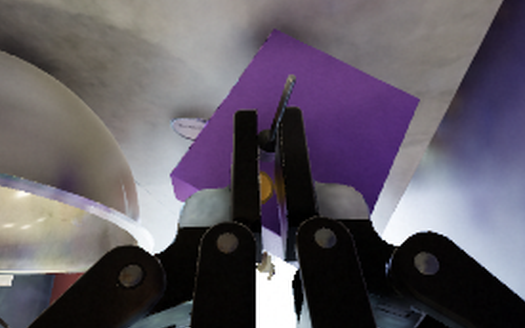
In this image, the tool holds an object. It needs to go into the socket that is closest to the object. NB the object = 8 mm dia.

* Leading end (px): [265, 152]
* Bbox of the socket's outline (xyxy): [240, 172, 270, 201]
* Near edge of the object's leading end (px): [262, 162]
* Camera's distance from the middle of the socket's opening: 14.0 cm
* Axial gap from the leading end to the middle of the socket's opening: 17.5 mm
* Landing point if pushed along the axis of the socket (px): [259, 173]
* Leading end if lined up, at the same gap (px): [261, 167]
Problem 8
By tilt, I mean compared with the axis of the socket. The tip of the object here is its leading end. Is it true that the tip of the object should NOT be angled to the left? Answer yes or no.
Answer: yes
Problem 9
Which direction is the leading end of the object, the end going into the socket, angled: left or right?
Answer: left
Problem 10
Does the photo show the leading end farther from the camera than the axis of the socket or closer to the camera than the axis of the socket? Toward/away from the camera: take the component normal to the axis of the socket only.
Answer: Farther
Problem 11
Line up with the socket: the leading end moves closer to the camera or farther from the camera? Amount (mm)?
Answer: Closer, 5.1 mm
